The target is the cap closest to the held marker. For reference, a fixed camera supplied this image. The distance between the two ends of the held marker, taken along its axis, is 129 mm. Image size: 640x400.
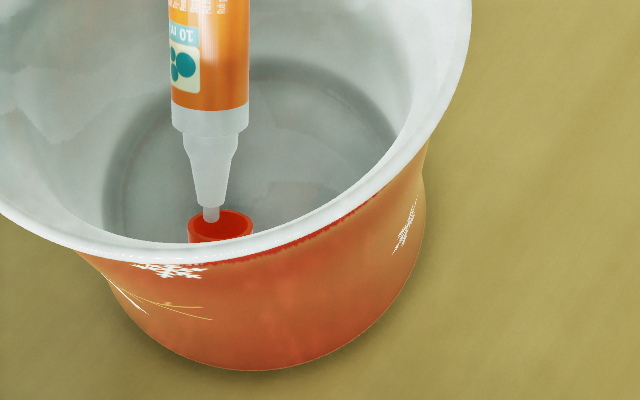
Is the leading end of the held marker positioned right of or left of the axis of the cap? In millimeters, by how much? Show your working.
Leading end at [211, 220], cap at [220, 224]
Gap along the axis ≈ 0.1 mm
Pushed straight in, it lands at [211, 220]
Its miss has a component of 9.1 px left
Scale that way ≈ 4.33 px/mm
Offset = 9.1 / 4.33 = 2.1 mm
So: left, 2.1 mm

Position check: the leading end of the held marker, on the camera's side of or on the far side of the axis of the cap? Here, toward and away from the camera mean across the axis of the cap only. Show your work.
Leading end at [211, 220], cap at [220, 224]
Gap along the axis ≈ 0.1 mm
Pushed straight in, it lands at [211, 220]
Its miss has a component of 4.0 px away from the camera
Scale that way ≈ 2.1 px/mm
Offset = 4.0 / 2.1 = 1.9 mm
So: far side

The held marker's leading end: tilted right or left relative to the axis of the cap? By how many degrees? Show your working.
Leading end at [211, 220]
30 mm back along its center line: [210, 99]
If it were straight, that would be at [210, 99]
The difference has a component of 0.2 px right
At about 4.69 px/mm, that's 0.2 / 4.69 = 0.0 mm
Its tail end leans asin(0.0 / 30) = 0° that way
So: 0°

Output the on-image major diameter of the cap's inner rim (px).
55 px

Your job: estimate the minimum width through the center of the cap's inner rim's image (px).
27 px

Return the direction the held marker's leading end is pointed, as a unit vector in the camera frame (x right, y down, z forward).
[-0.06, 0.89, 0.46]

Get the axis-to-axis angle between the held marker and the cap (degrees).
0°
